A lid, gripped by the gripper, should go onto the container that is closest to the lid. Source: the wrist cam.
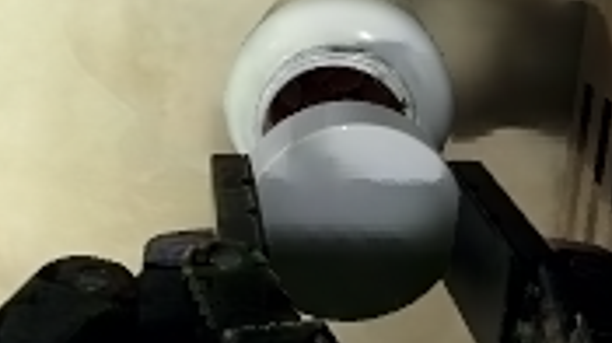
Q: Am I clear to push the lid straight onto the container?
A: No. Tilt the lid's tail end 11.0° to the left and 6.3° nearer to the camera, pivoting on its leading end. Shift the lid 2 mm to the left and 4 mm nearer to the camera. Then slide it straight on.
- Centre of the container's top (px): (333, 134)
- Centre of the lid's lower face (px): (341, 199)
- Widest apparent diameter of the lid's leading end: 214 px
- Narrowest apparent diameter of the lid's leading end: 188 px
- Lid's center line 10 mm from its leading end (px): (351, 224)
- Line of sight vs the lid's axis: 28.2°
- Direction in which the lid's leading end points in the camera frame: [0.02, -0.32, 0.95]
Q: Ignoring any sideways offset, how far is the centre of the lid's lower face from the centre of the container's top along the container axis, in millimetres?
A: Hard to tell from this far: roughly 22 to 43 mm. A closer look would help.
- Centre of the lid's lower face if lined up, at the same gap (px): (330, 177)
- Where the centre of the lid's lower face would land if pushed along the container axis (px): (342, 152)
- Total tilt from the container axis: 12.6°
